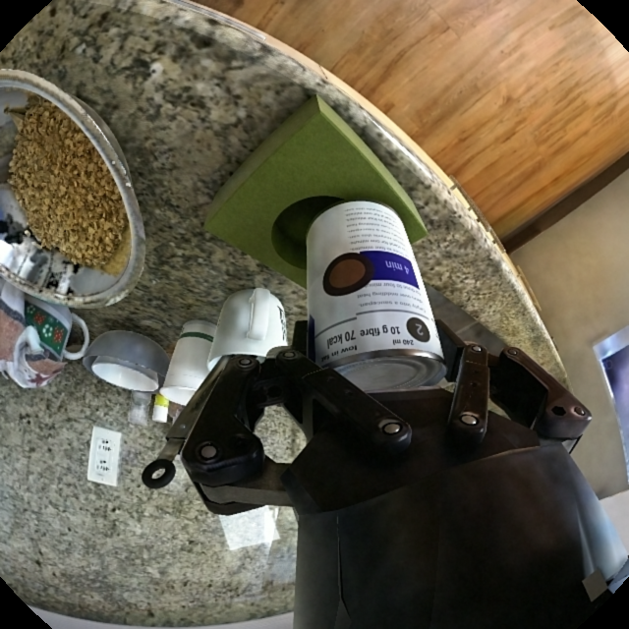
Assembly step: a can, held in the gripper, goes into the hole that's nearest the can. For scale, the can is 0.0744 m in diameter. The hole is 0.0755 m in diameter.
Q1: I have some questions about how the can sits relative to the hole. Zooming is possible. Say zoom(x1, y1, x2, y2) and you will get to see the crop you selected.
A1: zoom(210, 80, 490, 360)
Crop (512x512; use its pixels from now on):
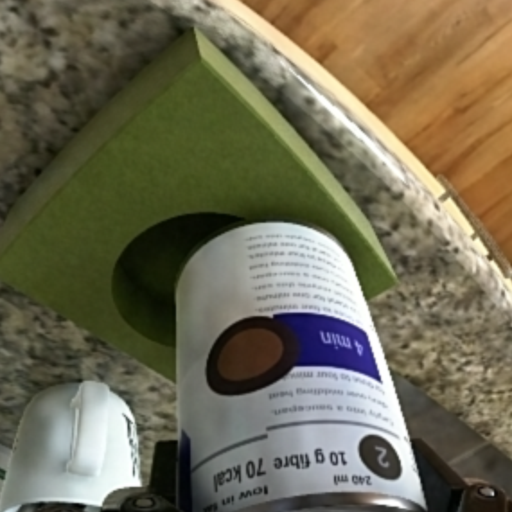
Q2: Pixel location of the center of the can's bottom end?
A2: (266, 291)
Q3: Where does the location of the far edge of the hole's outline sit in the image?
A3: (216, 349)
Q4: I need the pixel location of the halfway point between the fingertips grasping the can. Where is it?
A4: (288, 453)
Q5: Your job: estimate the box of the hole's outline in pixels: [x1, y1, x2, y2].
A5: [111, 212, 294, 350]
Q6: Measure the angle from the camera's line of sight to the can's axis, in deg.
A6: 42 deg
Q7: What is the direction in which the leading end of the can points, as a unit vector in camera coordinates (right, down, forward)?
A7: [-0.02, -0.84, 0.55]
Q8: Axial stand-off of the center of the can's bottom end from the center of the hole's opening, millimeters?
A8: 3.5 mm
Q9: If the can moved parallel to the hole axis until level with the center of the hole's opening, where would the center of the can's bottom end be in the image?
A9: (264, 286)
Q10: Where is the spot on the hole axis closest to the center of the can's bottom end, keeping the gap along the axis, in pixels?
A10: (204, 294)
